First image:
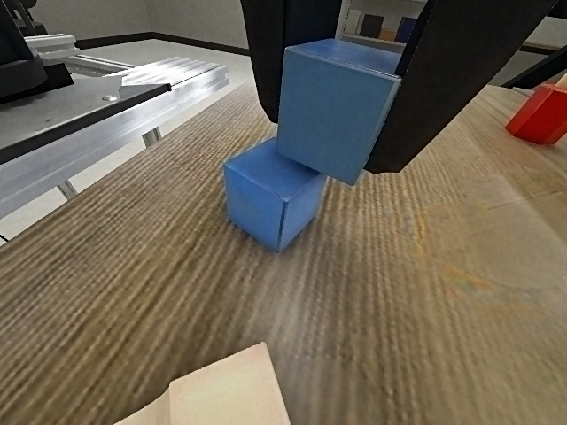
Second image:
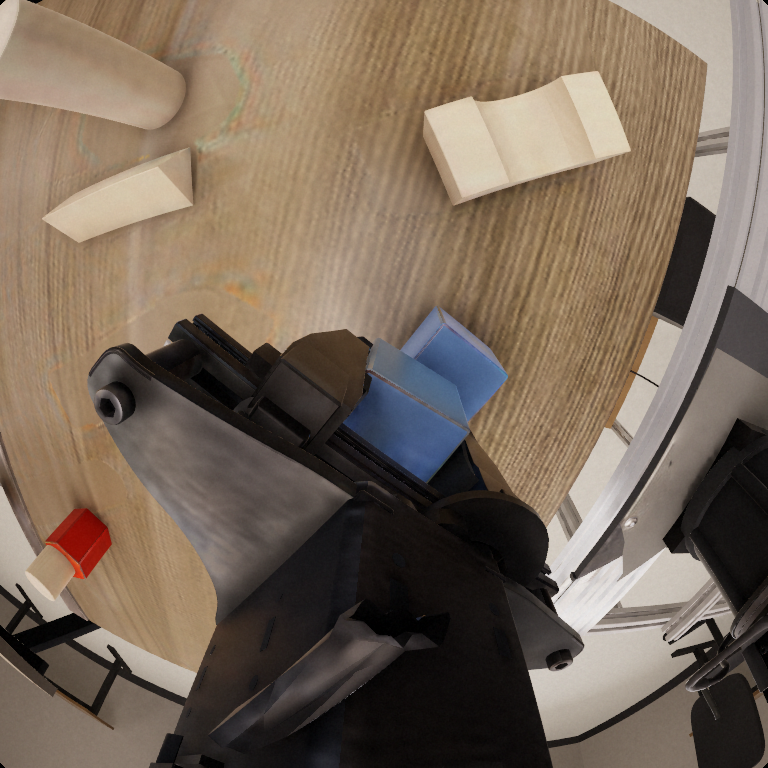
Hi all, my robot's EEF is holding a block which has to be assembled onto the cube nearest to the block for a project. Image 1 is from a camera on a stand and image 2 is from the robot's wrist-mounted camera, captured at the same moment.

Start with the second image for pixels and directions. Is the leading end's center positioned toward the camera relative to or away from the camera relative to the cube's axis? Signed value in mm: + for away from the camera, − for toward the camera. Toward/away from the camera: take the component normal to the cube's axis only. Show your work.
The second image: leading end at [391, 398], cube at [448, 385]
The first image: leading end at [330, 151], cube at [278, 162]
Let g be the gap along the axis, d the offset away from the second image's camera, and s the offset to the right in the second image
s ≈ -18.4 mm
In the second image it looks -0.6 mm out along the axis: 0.41 g + 0.9 d + 0.17 s = -0.6
In the first image it looks 6.0 mm out along the axis: 0.85 g + 0.52 d - 0.08 s = 6.0
Solving: g = 5.0 mm, d = 0.5 mm
Answer: 0.5
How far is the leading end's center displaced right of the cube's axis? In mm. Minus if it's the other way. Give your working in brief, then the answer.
Leading end at [391, 398], cube at [448, 385]
Gap along the axis ≈ 5.1 mm
Pushed straight on, it lands at [392, 391]
Its miss has a component of 56.9 px left
Scale that way ≈ 3.09 px/mm
Offset = 56.9 / 3.09 = 18.4 mm
Answer: -18.4
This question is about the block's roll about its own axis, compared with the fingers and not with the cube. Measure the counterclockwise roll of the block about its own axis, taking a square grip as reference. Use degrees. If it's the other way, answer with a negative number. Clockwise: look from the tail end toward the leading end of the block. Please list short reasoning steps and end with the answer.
Across its leading end, its midline runs from [350, 373] to [430, 421]
Square in the fingers, that would run from [353, 368] to [427, 425]
So it's rolled about 7° counterclockwise
Answer: 7
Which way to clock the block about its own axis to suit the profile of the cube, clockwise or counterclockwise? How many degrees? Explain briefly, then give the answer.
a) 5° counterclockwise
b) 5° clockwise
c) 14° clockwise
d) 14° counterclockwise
Across its leading end, its midline runs from [350, 373] to [430, 421]
Matched to the cube, that would run from [352, 370] to [428, 424]
So it's rolled about 5° counterclockwise
Answer: b
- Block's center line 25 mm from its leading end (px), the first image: [353, 72]
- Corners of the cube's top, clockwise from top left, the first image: [218, 162], [273, 135], [333, 162], [287, 201]
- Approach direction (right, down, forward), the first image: [-0.11, 0.70, 0.70]
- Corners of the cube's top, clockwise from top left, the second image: [443, 321], [512, 377], [451, 441], [383, 394]
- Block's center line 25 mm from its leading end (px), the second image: [387, 437]
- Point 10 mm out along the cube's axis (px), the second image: [452, 399]
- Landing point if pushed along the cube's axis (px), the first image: [326, 163]
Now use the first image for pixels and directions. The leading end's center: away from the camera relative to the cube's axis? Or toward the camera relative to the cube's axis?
Away
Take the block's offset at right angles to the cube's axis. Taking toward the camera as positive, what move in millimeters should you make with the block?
5.5 mm
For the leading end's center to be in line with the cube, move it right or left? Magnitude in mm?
Left, 17.6 mm
